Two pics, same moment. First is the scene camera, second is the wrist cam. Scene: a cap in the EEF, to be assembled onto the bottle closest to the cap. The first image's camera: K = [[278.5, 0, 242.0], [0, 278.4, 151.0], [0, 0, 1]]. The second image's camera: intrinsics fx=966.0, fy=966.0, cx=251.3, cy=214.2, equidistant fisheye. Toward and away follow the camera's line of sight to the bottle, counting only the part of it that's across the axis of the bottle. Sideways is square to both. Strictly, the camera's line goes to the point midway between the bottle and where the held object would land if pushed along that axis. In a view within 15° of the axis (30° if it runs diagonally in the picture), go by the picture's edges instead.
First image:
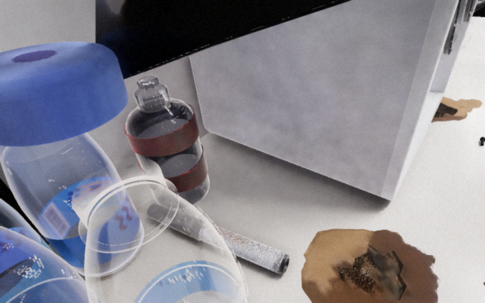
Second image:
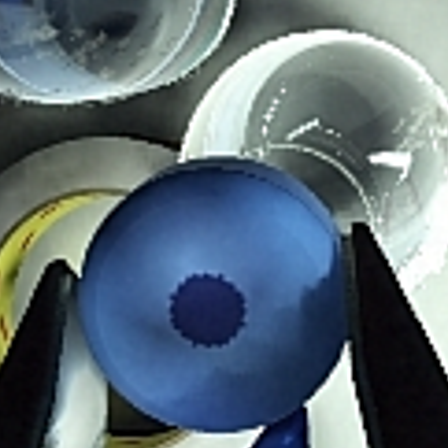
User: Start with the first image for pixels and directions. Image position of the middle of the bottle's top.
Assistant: [130, 207]

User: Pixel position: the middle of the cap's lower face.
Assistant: [61, 110]

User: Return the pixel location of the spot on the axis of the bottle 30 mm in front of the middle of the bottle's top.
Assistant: [91, 132]

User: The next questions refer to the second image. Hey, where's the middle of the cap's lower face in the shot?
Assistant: [223, 281]

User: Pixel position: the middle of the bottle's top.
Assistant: [291, 223]

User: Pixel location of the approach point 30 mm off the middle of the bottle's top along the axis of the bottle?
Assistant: [264, 264]

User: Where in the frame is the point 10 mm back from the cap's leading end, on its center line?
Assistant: [212, 305]

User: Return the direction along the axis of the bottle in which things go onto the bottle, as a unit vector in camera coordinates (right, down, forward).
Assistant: [0.16, -0.17, 0.97]

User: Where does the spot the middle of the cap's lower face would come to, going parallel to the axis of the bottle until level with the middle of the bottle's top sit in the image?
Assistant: [268, 225]

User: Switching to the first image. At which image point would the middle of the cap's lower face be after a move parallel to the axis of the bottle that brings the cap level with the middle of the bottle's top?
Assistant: [119, 214]

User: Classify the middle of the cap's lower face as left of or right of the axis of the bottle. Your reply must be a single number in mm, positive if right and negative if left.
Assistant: -3.8

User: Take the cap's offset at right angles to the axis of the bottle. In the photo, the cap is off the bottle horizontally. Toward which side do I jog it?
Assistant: The right side

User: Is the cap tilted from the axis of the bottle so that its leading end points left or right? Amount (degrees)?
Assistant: Left, 4°

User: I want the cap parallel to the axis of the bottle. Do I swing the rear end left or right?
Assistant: Left

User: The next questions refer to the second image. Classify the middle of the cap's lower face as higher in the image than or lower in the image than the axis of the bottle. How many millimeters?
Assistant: Lower, 0.4 mm

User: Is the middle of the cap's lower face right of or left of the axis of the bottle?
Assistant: Left

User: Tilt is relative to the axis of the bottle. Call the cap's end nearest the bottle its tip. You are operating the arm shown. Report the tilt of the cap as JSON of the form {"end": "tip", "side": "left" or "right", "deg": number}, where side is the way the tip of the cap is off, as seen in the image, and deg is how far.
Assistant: {"end": "tip", "side": "left", "deg": 4}

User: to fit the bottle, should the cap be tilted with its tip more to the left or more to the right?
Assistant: right
